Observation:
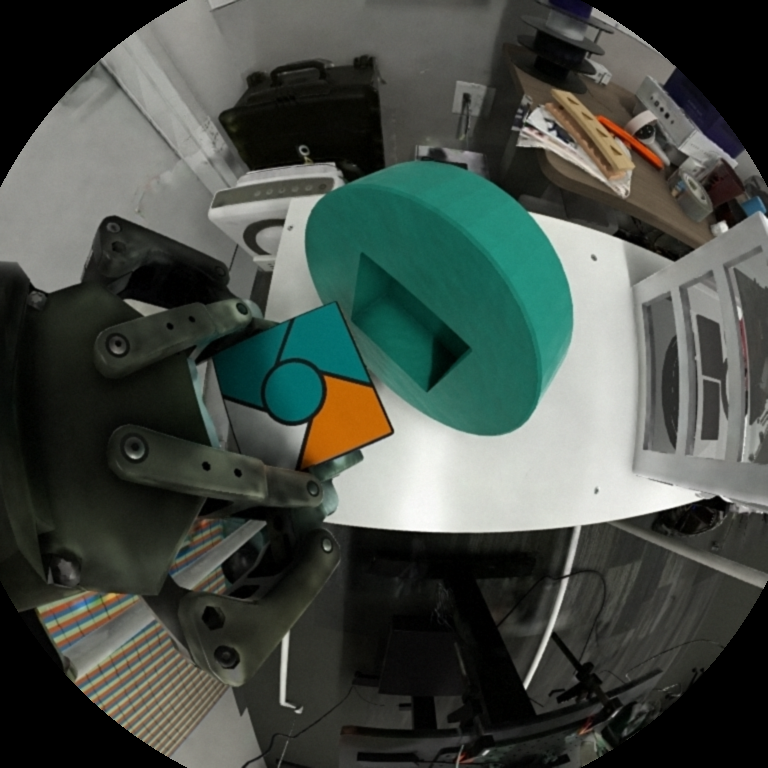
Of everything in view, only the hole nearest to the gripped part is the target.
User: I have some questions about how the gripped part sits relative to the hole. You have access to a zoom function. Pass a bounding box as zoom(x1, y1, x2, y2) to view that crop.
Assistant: zoom(200, 190, 600, 590)
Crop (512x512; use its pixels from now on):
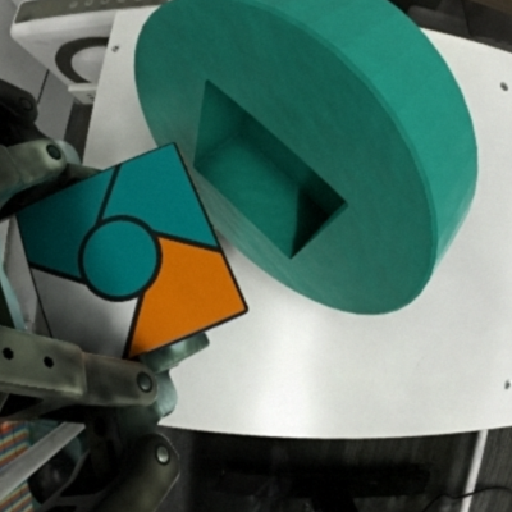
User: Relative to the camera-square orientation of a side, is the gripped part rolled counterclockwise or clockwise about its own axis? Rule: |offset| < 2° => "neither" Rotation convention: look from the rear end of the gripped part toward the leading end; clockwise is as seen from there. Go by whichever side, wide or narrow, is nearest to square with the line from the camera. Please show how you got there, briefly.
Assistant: Across its leading end, its midline runs from (182, 174) to (243, 315)
Square to the camera, that would run from (181, 169) to (241, 314)
So it's rolled about 12° counterclockwise
So: counterclockwise
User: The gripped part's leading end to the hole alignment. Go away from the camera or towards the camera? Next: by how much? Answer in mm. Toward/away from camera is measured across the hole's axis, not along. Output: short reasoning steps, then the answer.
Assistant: Leading end at (211, 242), hole at (254, 181)
Gap along the axis ≈ 28.2 mm
Pushed straight in, it lands at (262, 195)
Its miss has a component of 3.9 px away from the camera
Scale that way ≈ 1.2 px/mm
Offset = 3.9 / 1.2 = 3.2 mm
So: 3.2 mm towards
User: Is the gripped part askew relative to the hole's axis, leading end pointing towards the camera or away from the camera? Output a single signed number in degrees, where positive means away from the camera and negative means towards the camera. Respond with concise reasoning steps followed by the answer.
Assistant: If it were straight, the gripped part would be seen about 73° from end-on
It's seen about 85° from end-on
Its rear end leans 85 - 73 = 12° away from the camera, so its leading end points towards the camera
So: -12
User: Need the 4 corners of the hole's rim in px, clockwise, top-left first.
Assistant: (206, 77), (350, 205), (290, 259), (193, 167)
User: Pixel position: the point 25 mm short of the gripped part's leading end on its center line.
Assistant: (147, 268)
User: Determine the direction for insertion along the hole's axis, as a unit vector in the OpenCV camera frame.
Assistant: [0.68, -0.66, 0.32]
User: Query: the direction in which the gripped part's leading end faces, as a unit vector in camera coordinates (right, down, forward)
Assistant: [0.91, -0.38, 0.13]
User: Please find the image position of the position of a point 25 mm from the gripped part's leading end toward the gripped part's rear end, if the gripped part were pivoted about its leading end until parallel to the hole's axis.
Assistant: (161, 289)
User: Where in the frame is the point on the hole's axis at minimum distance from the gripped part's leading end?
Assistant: (202, 228)
